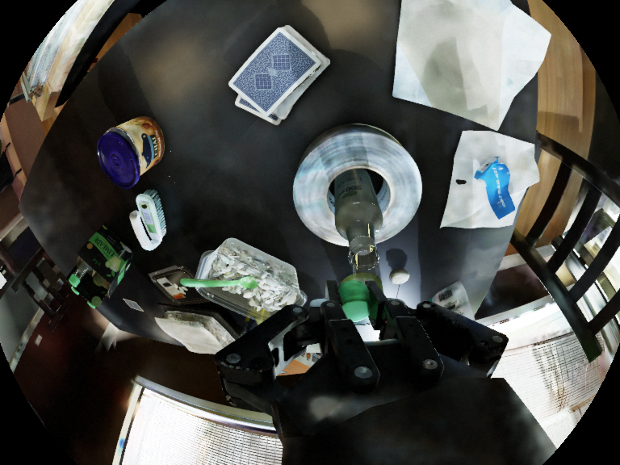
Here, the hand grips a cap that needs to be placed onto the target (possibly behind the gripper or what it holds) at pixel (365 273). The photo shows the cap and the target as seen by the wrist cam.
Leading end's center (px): (351, 292)
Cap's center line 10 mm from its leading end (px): (352, 302)
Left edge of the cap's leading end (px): (333, 295)
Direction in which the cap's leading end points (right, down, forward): [0.01, -0.48, 0.88]
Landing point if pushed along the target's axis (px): (350, 277)
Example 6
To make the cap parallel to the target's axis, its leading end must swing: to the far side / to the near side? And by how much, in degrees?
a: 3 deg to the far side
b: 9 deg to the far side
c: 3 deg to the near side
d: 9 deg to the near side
d
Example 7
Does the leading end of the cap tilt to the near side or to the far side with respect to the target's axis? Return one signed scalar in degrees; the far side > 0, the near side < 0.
9
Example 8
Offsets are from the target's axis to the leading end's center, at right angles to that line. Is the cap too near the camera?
No
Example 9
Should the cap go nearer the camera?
Yes
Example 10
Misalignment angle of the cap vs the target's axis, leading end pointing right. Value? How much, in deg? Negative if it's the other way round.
-6
